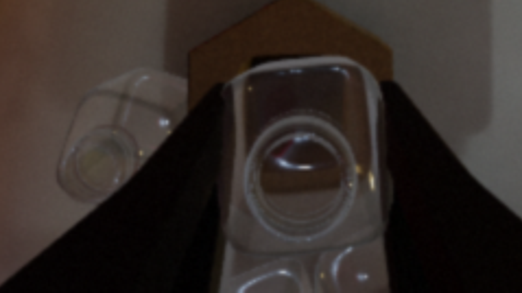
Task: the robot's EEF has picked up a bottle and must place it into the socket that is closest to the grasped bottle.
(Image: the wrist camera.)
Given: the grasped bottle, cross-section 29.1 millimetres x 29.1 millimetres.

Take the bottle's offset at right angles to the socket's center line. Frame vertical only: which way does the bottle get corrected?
Toward the bottom
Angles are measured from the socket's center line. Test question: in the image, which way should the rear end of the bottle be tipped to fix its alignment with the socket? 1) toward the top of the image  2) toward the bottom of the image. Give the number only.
2
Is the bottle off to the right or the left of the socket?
It's off to the right.
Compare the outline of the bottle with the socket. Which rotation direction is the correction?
Clockwise
